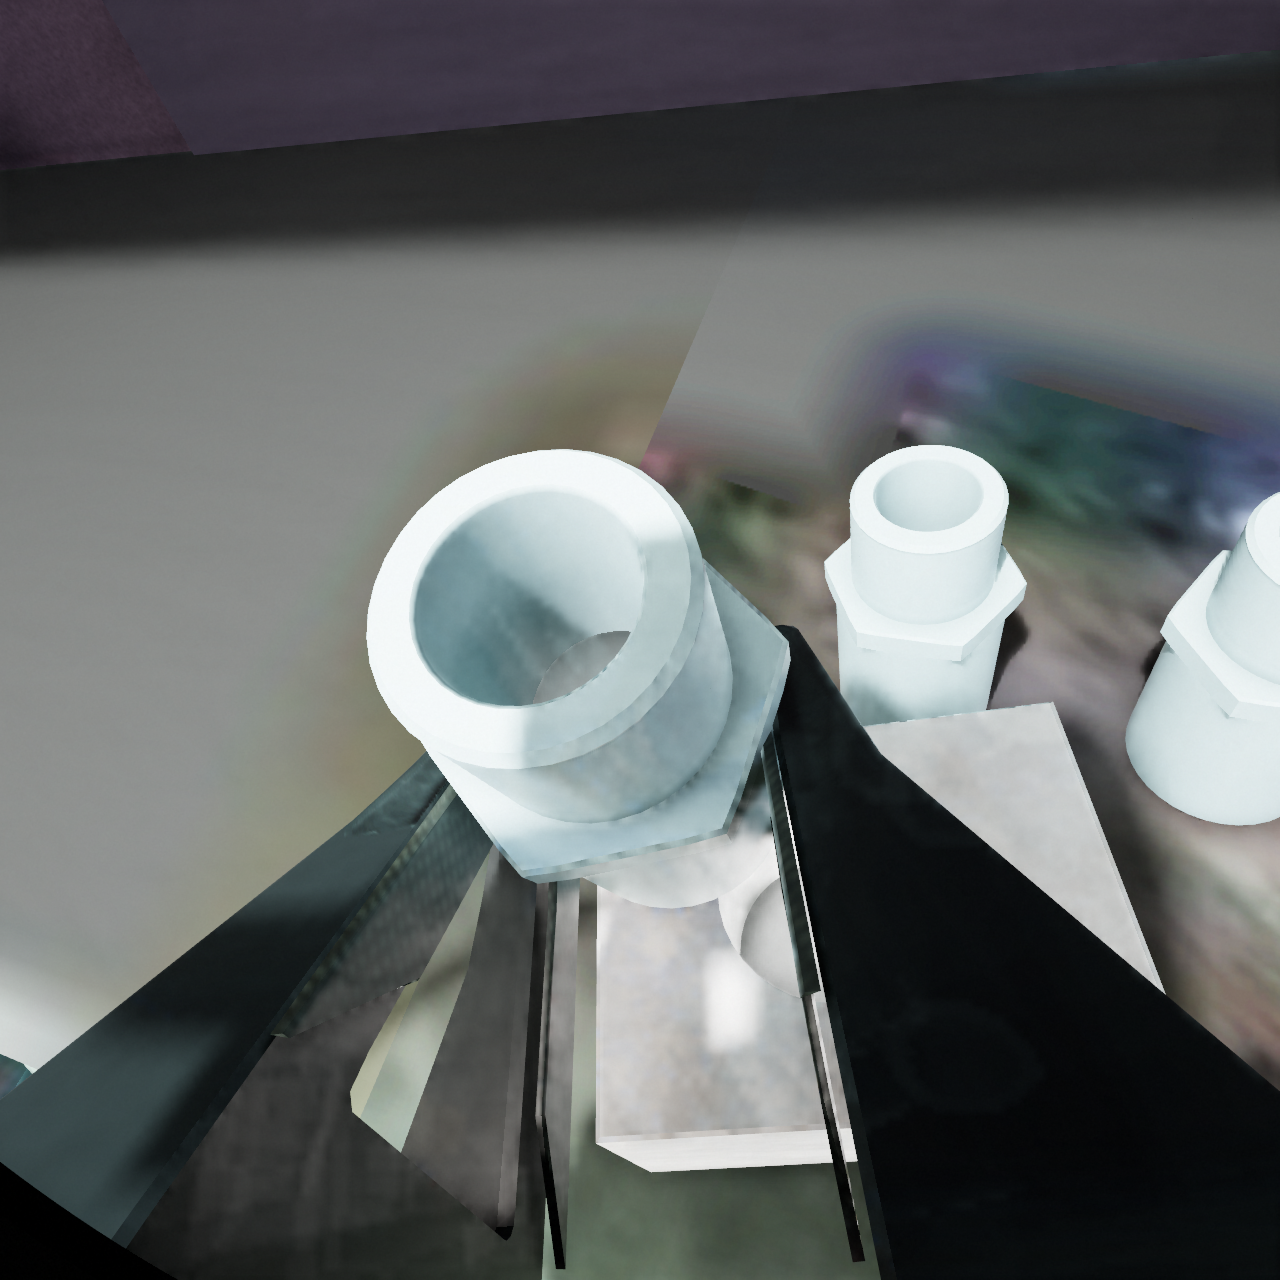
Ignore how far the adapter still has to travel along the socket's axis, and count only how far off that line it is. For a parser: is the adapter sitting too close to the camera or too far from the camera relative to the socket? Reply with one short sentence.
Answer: It is too far from the camera.
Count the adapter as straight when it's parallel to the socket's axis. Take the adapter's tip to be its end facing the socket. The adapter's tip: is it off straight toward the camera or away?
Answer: Away, by 13.5°.
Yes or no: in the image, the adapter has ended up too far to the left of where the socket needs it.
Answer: Yes
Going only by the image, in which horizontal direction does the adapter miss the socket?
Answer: Leftward
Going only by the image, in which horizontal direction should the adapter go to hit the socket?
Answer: Rightward
